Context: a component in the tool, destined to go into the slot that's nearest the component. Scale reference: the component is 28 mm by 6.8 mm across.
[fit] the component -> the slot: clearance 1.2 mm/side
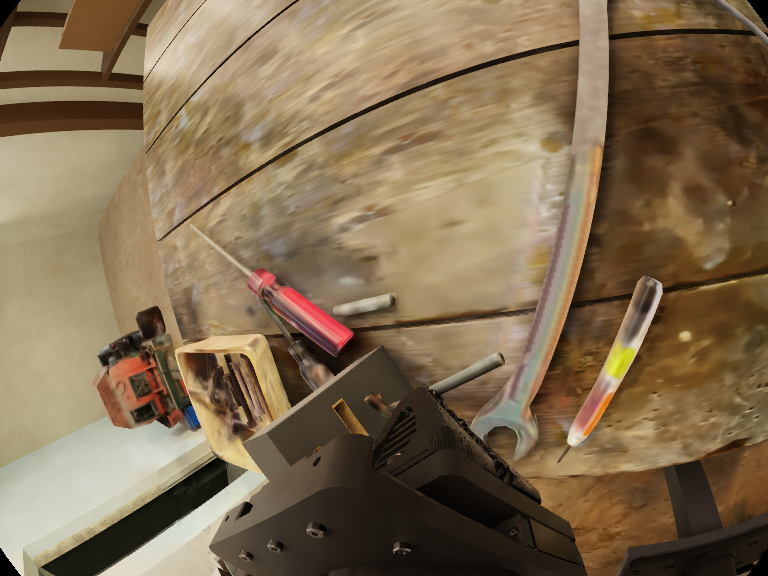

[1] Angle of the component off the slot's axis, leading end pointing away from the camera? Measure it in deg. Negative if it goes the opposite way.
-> 7

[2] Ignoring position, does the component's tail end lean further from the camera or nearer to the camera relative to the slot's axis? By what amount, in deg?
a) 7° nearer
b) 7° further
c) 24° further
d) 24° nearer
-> a

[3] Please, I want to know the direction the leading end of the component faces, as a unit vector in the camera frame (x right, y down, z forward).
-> [-0.59, 0.52, 0.61]

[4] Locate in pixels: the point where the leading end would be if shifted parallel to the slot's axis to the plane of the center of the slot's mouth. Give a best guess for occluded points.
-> [361, 421]

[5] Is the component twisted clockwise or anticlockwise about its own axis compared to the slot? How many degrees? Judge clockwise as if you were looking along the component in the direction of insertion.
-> anticlockwise, 15°

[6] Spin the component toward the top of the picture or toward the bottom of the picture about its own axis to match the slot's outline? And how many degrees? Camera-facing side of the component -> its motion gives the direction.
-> up, 15°

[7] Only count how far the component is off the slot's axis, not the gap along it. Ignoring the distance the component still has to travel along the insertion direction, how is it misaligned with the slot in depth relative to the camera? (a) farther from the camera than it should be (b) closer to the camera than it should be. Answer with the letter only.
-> a

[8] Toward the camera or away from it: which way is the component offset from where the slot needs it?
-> Away

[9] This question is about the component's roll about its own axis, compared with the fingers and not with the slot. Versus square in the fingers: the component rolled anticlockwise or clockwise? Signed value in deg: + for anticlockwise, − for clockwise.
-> -4

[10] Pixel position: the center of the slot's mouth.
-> [353, 424]

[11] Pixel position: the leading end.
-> [382, 413]

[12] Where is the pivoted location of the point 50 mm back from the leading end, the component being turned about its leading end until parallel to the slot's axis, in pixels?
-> [455, 381]

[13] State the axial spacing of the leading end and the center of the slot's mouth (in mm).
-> 19 mm
